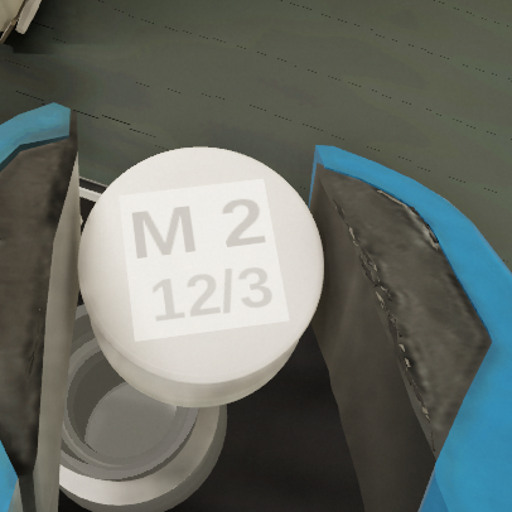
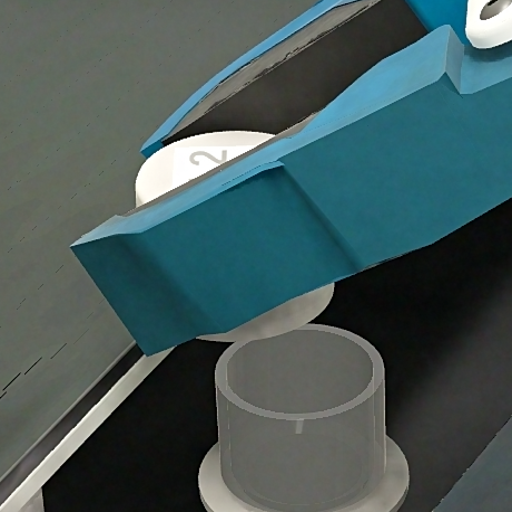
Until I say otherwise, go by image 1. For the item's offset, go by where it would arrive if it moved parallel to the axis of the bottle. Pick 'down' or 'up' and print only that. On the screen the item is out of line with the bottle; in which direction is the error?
up

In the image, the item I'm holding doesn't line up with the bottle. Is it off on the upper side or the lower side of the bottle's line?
upper

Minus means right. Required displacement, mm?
16 mm

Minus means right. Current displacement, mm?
-16 mm

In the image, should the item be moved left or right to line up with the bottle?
Left
